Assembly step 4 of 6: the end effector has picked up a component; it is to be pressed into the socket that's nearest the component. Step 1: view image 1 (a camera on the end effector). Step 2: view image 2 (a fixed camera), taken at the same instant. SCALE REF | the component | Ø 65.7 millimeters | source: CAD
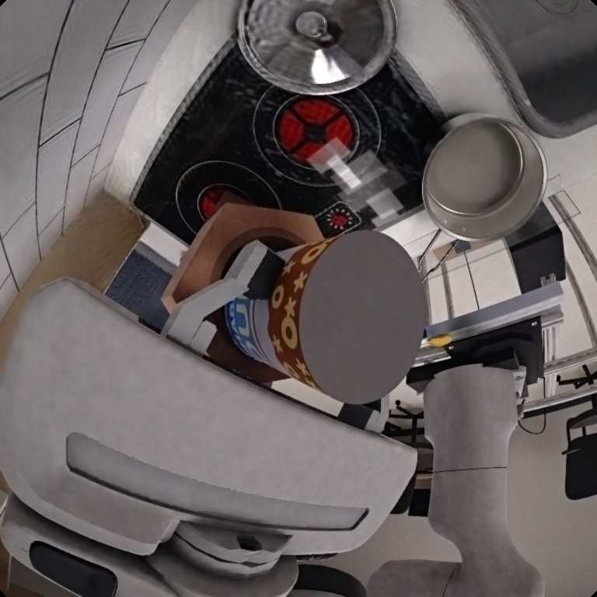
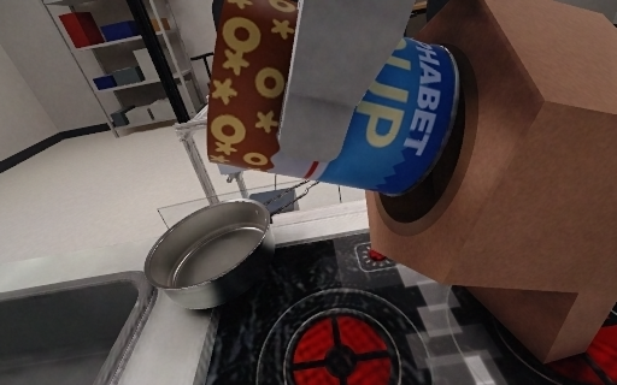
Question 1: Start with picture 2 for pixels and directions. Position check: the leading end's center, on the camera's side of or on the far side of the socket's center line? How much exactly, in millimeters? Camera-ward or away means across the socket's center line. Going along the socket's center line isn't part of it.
2.5 mm to the far side
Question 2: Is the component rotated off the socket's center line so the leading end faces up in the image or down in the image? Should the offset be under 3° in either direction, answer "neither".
Down
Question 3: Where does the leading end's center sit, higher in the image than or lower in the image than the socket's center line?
Higher
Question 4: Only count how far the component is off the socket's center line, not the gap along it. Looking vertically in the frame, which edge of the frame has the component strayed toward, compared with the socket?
The top edge
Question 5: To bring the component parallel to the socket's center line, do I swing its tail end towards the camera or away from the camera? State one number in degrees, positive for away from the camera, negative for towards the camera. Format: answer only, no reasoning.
+3
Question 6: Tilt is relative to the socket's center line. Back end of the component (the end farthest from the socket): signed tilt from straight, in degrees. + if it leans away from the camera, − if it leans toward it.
-3°
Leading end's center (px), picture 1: [278, 308]
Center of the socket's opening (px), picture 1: [275, 293]
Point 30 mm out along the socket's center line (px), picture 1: [303, 291]
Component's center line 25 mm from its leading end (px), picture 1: [299, 310]
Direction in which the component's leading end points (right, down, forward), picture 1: [-0.50, -0.02, 0.87]
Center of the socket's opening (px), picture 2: [409, 144]
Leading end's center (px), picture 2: [405, 124]
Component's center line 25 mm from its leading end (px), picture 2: [354, 112]
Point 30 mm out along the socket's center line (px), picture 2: [345, 135]
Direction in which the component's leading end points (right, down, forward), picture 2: [0.96, 0.16, 0.23]
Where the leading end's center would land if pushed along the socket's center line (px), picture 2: [410, 125]
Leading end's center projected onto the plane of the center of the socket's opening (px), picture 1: [276, 308]
